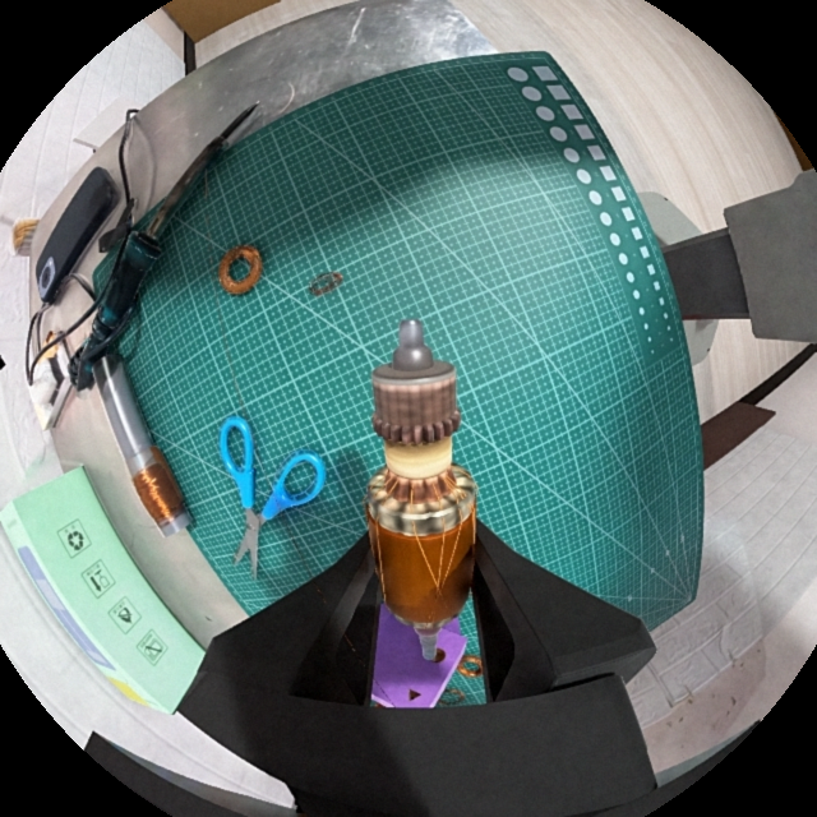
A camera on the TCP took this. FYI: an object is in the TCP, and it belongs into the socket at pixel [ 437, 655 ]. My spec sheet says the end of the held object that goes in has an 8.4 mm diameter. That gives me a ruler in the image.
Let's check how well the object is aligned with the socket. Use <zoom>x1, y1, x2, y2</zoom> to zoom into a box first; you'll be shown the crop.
<zoom>350, 610, 480, 740</zoom>
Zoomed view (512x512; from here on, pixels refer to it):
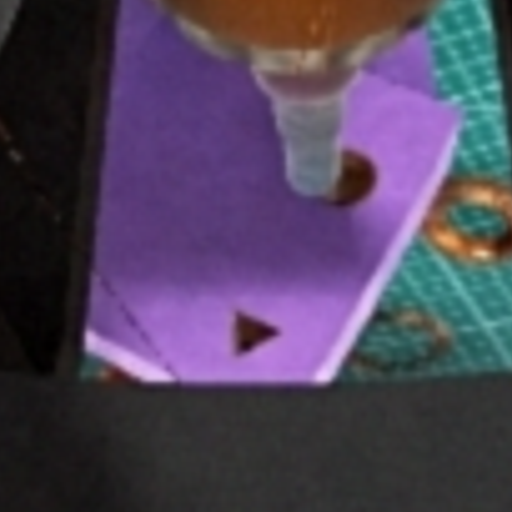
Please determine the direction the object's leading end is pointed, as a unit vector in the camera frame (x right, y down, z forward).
[0.06, 0.93, 0.36]
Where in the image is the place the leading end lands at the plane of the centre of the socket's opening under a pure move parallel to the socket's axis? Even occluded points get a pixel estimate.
(314, 241)
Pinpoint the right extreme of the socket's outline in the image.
(376, 177)
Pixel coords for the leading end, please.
(313, 176)
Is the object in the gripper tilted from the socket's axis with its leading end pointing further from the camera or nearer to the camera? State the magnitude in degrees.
8 deg nearer
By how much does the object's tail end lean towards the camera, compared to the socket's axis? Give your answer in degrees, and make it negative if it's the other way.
-8
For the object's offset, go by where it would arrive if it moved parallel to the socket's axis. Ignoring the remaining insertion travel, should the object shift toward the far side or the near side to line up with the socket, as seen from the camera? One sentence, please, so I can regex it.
It should shift toward the far side.
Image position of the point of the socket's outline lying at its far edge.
(345, 150)
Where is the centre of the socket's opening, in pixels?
(345, 177)
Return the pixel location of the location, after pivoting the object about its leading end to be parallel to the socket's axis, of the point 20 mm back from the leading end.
(313, 127)
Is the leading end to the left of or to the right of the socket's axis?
Left
